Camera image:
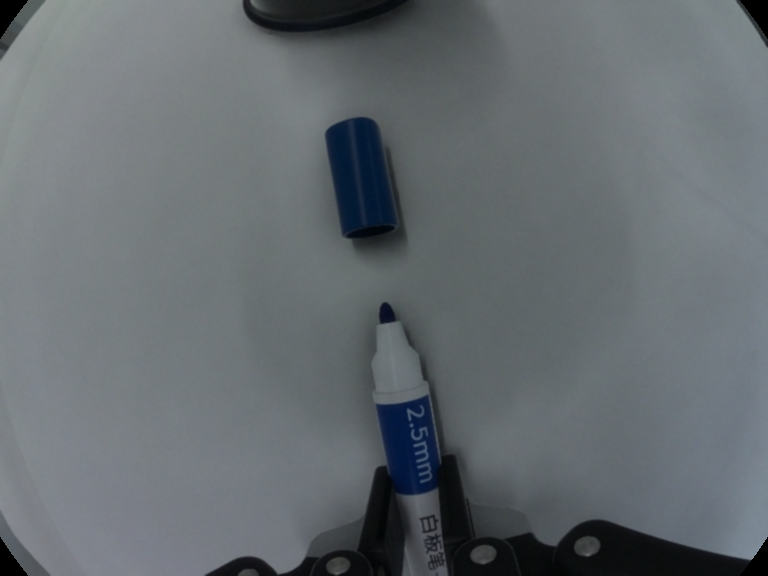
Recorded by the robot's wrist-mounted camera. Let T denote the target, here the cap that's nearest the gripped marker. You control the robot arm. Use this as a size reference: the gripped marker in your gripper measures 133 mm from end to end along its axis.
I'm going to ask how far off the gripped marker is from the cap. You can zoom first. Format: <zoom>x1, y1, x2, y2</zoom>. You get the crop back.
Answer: <zoom>260, 150, 490, 380</zoom>
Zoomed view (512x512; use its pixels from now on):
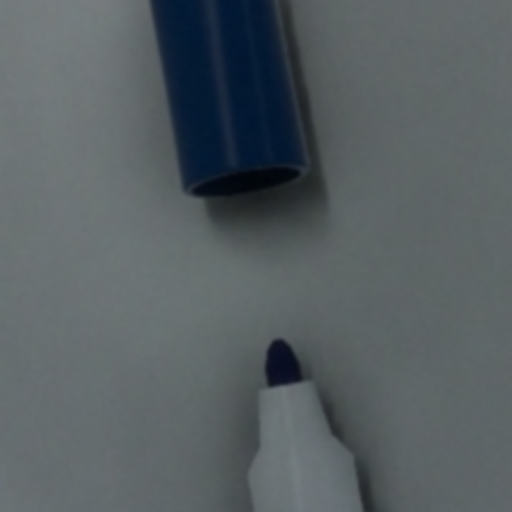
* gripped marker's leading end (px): (277, 338)
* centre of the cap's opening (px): (246, 182)
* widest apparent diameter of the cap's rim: 110 px
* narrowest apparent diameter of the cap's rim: 22 px
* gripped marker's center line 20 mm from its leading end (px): (305, 495)
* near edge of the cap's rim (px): (244, 170)
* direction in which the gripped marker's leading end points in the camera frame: [-0.18, -0.97, 0.15]
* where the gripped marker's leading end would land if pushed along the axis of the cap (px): (249, 185)
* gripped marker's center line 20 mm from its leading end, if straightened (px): (305, 492)
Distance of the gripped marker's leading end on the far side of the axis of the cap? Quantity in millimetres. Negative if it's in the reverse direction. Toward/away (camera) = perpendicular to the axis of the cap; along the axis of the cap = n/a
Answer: 1.9
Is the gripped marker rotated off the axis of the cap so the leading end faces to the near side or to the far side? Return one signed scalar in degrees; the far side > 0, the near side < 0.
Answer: 7
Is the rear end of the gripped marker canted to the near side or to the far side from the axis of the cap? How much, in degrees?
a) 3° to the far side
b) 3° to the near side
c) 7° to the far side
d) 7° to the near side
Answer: d
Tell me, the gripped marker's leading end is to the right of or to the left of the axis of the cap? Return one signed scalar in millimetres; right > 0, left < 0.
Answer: 0.3
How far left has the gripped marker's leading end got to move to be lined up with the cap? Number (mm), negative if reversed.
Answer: 0.3
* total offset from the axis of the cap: 1.9 mm
